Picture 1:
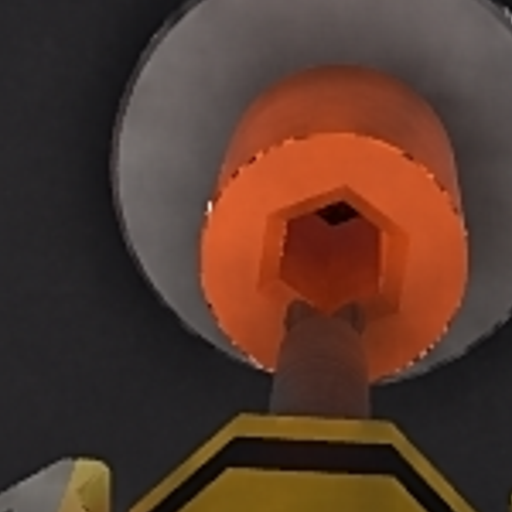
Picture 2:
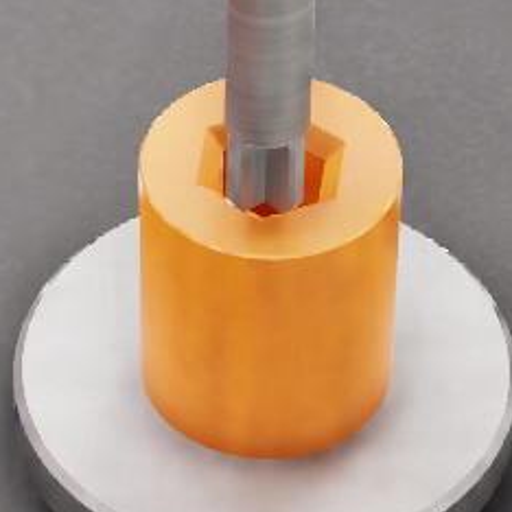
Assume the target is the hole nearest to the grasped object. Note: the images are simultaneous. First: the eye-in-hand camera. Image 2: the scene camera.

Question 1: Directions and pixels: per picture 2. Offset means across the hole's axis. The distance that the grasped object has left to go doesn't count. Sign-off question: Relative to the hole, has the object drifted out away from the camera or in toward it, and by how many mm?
In toward the camera, 7.0 mm
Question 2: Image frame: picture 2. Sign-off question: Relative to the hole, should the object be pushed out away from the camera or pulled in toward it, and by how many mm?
Out away from the camera, 7.0 mm
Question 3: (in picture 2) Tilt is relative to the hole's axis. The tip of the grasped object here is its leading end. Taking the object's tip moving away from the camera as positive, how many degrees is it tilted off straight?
-6°
